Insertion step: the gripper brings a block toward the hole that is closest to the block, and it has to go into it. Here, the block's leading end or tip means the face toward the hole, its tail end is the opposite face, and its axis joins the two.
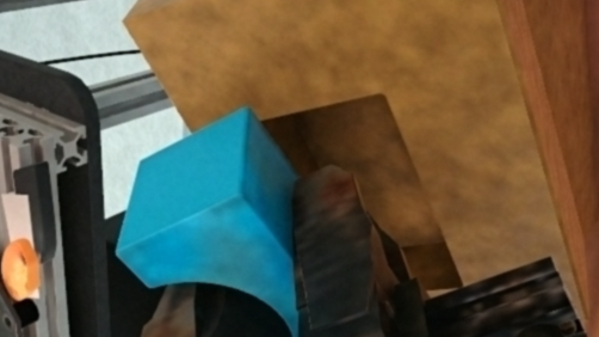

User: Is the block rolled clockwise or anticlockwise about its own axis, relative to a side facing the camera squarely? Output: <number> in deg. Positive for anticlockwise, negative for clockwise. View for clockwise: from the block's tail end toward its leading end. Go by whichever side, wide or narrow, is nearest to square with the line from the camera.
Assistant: 32.5

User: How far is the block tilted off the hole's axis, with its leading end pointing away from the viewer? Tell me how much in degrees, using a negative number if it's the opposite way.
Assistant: 7.2

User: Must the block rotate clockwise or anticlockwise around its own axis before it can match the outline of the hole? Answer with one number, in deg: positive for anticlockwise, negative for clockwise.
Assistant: -6.1

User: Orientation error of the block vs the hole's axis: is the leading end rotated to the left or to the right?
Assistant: Left

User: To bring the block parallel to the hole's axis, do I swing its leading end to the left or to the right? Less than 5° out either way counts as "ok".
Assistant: Right

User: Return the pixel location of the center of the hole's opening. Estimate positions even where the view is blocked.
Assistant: [365, 209]

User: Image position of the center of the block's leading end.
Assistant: [265, 226]

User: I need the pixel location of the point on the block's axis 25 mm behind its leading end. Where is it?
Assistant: [262, 306]

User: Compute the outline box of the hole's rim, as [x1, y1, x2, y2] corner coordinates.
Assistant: [255, 92, 464, 296]

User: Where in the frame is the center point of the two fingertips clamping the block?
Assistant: [290, 240]

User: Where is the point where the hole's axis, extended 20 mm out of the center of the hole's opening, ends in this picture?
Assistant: [352, 270]

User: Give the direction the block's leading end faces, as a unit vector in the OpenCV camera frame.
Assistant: [0.05, -0.63, 0.77]

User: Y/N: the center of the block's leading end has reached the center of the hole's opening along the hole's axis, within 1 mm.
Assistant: No

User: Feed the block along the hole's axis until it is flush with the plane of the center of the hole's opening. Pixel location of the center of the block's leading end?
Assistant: [279, 185]
